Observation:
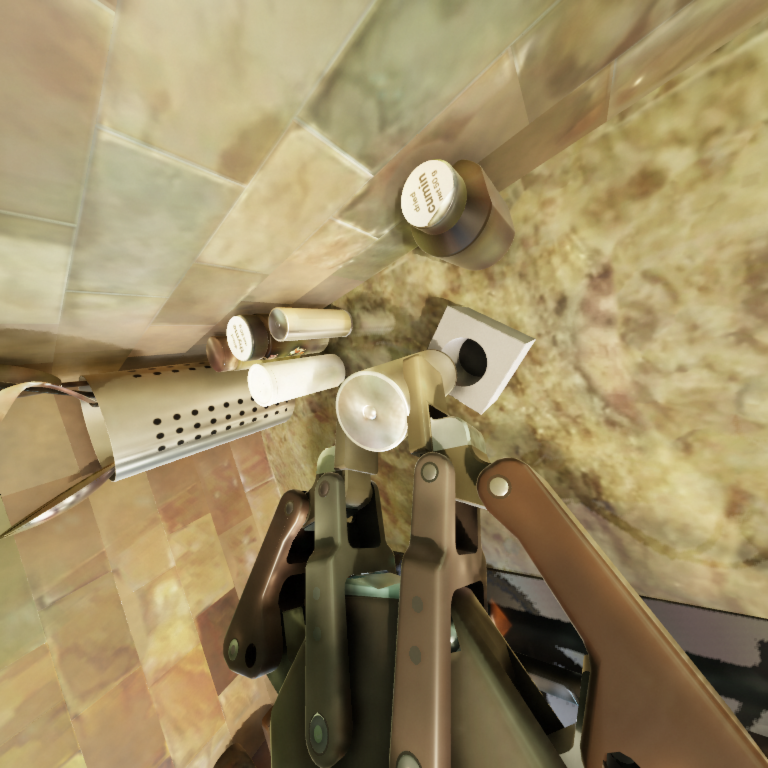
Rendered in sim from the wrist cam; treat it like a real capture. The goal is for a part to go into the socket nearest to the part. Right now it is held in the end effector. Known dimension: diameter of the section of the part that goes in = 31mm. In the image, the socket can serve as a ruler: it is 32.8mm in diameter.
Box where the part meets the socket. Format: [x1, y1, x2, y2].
[240, 250, 500, 510]
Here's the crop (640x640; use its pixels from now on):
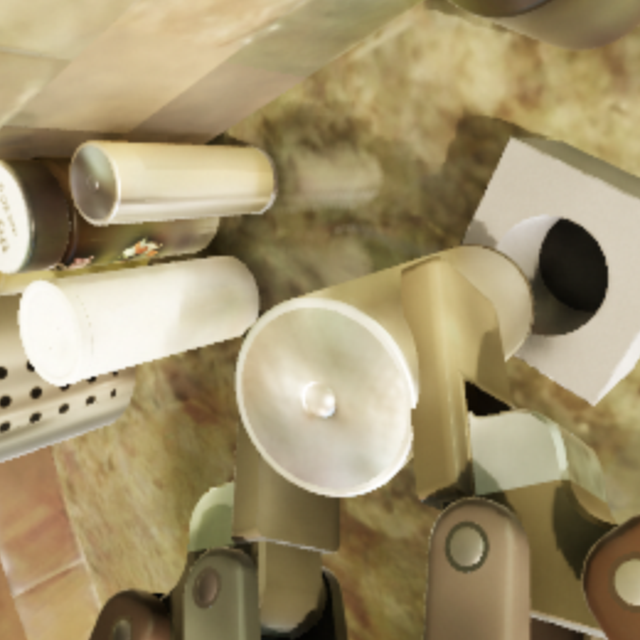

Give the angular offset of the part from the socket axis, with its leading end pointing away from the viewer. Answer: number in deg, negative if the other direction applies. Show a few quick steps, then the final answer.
Leading end at [472, 306]
50 mm back along its center line: [395, 352]
If it were straight, that would be at [358, 349]
The difference has a component of 31.1 px toward the viewer
At about 4.32 px/mm, that's 31.1 / 4.32 = 7.2 mm
Its tail end leans asin(7.2 / 50) = 8° that way, so its leading end points away from the viewer
Final answer: 8

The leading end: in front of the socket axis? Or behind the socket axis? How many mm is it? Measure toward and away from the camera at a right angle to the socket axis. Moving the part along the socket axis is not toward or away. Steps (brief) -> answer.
Leading end at [472, 306], socket at [546, 276]
Gap along the axis ≈ 26.1 mm
Pushed straight in, it lands at [512, 291]
Its miss has a component of 36.3 px away from the viewer
Scale that way ≈ 3.48 px/mm
Offset = 36.3 / 3.48 = 10.4 mm
Final answer: Behind, 10.4 mm
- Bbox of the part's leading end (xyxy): [414, 243, 535, 366]
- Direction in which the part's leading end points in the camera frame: [0.44, -0.20, 0.88]
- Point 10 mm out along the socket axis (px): [532, 281]
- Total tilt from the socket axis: 9°
